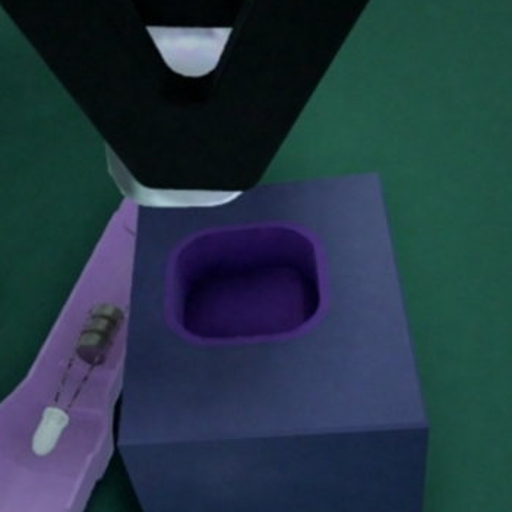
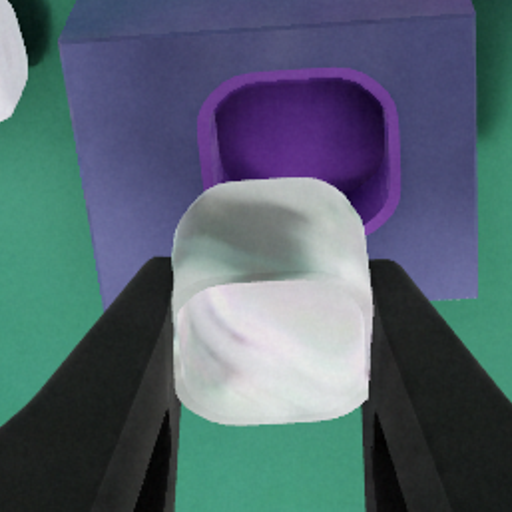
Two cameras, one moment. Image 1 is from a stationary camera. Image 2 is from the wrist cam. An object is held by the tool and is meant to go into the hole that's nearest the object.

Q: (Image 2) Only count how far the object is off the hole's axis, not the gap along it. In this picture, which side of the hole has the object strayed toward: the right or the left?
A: It has strayed toward the left.
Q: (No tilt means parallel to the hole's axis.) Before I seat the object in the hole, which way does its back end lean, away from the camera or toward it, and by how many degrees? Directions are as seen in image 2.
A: Away from the camera, by 7 degrees.
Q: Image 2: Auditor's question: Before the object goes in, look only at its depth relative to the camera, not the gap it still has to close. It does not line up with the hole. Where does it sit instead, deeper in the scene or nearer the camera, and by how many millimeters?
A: Nearer the camera, 5.5 mm
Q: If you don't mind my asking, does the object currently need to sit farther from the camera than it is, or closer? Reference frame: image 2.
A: farther
